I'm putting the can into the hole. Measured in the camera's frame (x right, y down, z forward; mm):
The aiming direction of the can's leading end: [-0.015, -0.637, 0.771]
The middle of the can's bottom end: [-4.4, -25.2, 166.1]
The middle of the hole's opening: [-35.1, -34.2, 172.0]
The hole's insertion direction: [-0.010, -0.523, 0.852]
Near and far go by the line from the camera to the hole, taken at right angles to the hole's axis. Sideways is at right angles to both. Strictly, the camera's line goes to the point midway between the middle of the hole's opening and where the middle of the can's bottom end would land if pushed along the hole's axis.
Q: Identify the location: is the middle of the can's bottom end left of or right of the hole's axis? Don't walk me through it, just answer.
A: Right
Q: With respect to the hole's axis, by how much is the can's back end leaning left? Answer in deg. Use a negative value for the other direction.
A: -2
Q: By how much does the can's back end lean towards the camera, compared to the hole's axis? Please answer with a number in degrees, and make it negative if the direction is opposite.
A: -8
